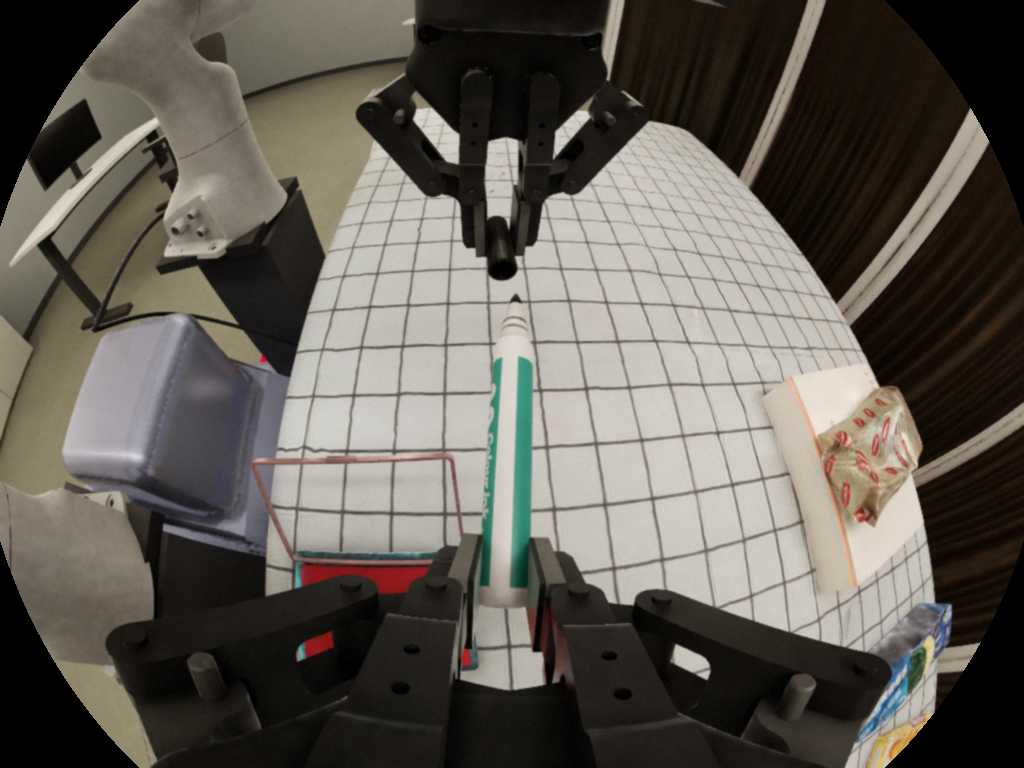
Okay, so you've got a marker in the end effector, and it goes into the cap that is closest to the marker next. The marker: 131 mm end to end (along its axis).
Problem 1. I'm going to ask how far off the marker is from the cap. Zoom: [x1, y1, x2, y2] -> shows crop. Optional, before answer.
[430, 210, 600, 380]
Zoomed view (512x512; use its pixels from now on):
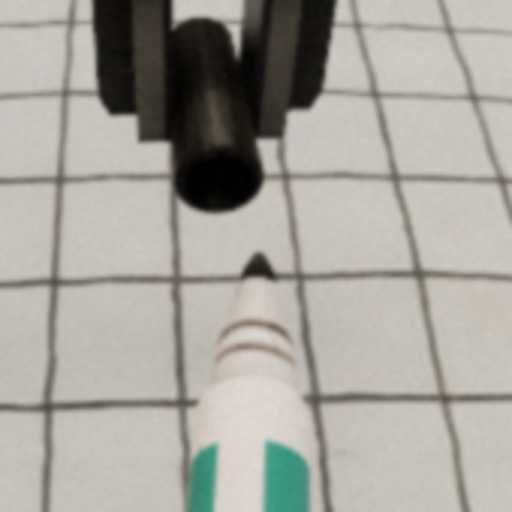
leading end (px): (259, 254)
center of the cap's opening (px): (219, 182)
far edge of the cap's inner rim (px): (223, 208)
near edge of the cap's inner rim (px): (214, 155)
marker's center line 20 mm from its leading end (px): (255, 352)
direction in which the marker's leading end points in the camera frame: [0.04, -0.86, 0.51]
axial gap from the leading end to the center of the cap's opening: 25.9 mm
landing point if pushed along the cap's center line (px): (241, 148)
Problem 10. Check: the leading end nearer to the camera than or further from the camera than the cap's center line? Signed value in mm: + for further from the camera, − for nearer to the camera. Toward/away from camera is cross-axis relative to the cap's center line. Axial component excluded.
-7.2
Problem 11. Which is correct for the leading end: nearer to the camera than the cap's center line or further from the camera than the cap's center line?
nearer
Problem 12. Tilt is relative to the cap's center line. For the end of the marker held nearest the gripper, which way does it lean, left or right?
left
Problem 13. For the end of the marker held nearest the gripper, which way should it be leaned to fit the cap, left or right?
right
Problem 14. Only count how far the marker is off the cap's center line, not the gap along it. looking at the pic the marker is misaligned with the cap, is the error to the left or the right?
to the right
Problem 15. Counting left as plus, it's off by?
-4.7 mm
